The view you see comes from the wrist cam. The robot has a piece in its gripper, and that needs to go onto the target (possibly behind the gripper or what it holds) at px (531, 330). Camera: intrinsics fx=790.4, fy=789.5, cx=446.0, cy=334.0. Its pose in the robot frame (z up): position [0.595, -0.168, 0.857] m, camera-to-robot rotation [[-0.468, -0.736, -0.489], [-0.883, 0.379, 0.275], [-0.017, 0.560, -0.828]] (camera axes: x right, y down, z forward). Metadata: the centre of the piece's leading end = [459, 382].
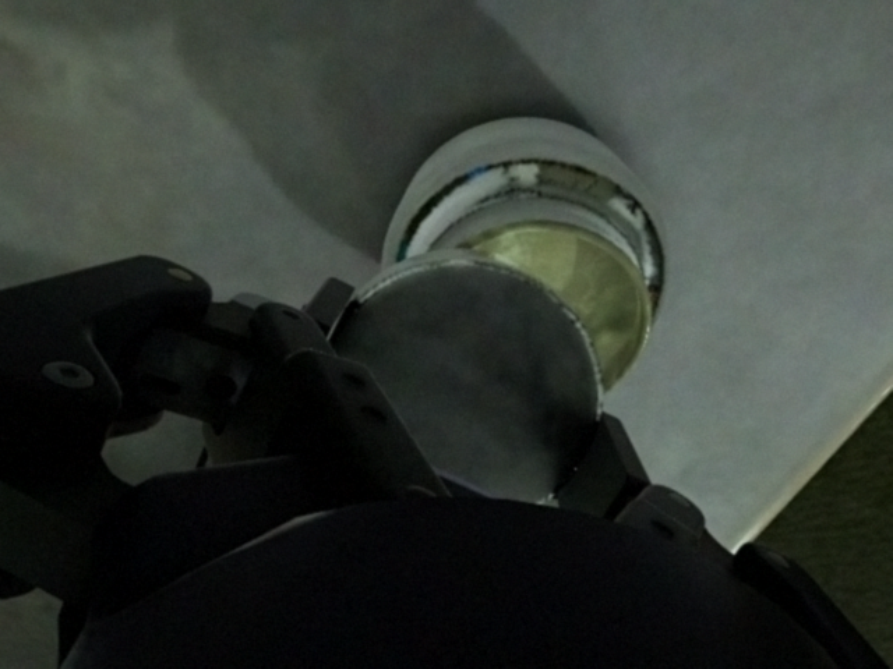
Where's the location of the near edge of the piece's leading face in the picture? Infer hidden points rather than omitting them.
[447, 248]
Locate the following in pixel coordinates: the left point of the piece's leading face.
[325, 391]
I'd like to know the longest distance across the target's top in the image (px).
242 px
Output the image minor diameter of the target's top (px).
199 px
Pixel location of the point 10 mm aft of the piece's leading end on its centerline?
[459, 396]
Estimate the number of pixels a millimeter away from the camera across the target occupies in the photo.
3.2
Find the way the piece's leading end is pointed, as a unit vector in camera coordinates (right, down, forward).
[0.01, -0.26, 0.97]
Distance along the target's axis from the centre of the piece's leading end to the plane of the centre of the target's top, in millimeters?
20.9 mm
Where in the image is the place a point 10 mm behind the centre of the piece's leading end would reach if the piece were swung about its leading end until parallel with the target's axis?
[459, 409]
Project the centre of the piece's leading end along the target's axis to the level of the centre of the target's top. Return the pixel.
[459, 332]
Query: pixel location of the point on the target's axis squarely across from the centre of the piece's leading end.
[538, 380]
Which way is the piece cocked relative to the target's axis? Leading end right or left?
left
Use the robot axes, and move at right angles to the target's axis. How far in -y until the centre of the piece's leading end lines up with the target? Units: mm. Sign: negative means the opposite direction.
16.7
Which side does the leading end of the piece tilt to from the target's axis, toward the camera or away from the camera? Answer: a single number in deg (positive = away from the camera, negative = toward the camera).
19
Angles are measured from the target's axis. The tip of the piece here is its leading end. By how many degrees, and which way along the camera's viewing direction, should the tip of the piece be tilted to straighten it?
19° toward the camera
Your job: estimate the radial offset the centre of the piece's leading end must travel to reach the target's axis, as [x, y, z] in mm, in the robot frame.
[-7.9, -16.7, 0.0]
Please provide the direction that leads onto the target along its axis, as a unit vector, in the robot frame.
[0.00, 0.00, -1.00]
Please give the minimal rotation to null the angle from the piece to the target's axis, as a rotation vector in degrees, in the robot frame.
[-9, -17, 0]
